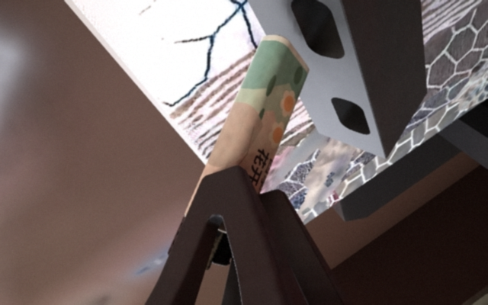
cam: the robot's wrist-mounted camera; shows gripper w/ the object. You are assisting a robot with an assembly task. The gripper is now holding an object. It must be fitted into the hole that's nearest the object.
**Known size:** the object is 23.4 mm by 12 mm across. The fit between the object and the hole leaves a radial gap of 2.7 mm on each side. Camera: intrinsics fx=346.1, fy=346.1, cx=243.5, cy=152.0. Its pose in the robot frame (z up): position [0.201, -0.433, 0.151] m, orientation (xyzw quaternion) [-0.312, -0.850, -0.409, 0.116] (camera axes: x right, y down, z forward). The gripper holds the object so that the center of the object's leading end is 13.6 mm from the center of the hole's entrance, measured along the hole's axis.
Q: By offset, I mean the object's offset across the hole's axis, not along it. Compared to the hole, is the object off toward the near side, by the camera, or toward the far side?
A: Toward the far side, 2.3 mm.
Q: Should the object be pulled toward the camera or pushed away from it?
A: pulled
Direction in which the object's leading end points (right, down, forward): [0.38, -0.91, 0.18]
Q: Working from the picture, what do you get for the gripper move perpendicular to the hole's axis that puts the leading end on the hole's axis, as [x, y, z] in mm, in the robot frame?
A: [-1.7, 1.2, 4.5]
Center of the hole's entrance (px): (318, 30)
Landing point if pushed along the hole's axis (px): (306, 26)
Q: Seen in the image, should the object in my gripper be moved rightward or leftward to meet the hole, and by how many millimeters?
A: Rightward, 4.4 mm
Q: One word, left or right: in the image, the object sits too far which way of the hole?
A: left
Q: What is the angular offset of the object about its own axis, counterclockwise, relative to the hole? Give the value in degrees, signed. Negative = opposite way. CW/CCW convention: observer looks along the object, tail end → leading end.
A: 4
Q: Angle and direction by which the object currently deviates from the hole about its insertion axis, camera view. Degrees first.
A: 4° counterclockwise
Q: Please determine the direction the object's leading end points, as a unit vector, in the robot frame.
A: [-0.85, -0.12, -0.51]
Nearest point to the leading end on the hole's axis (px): (298, 58)
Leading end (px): (286, 53)
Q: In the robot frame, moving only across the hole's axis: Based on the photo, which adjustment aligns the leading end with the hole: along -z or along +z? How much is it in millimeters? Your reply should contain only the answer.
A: 4.5 mm +z
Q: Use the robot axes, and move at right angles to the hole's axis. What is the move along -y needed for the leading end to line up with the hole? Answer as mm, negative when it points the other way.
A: -1.2
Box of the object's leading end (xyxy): [262, 33, 310, 71]
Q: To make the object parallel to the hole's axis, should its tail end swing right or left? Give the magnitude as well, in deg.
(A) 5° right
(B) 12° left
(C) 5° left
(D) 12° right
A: B
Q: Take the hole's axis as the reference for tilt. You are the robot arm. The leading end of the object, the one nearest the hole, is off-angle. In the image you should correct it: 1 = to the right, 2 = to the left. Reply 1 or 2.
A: 1
